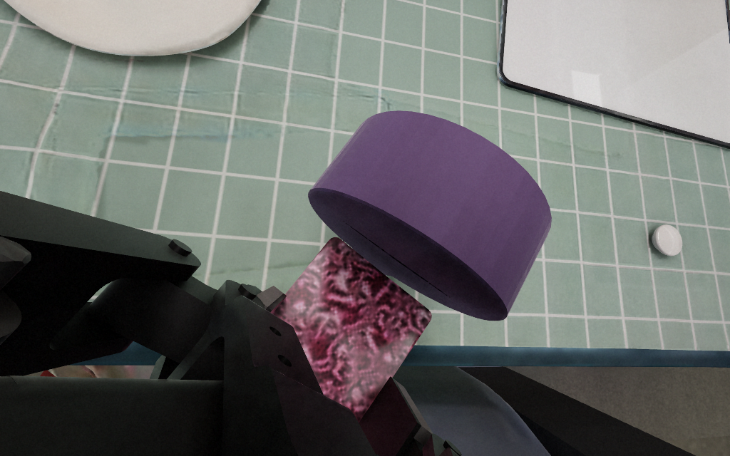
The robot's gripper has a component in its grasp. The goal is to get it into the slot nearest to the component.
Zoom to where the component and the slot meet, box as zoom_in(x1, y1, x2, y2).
zoom_in(230, 180, 470, 420)
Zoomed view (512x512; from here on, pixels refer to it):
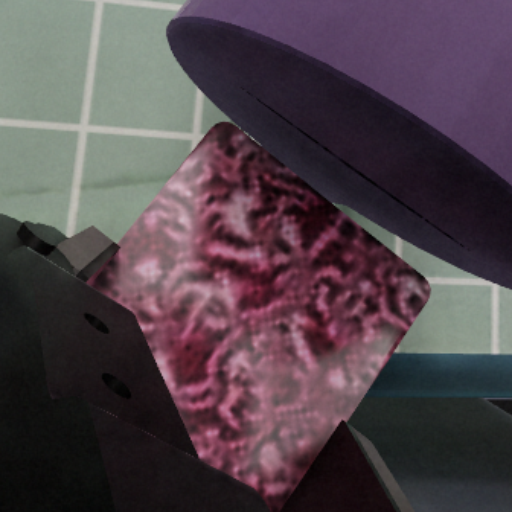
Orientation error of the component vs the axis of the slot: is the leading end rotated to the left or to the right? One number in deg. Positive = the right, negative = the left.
4
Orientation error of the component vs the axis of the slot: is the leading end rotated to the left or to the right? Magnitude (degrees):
4 degrees right
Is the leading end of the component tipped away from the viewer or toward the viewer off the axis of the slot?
Toward
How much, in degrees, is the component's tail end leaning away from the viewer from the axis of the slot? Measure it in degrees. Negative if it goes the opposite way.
3
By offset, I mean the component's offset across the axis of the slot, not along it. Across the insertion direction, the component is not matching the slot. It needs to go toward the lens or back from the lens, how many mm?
Toward the lens, 4.6 mm.
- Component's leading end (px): (330, 201)
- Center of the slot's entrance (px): (354, 169)
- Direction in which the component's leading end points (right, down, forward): [0.61, -0.77, 0.17]
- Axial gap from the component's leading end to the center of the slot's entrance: 0.72 cm
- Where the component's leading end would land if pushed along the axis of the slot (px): (349, 171)
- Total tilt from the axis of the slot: 5 degrees
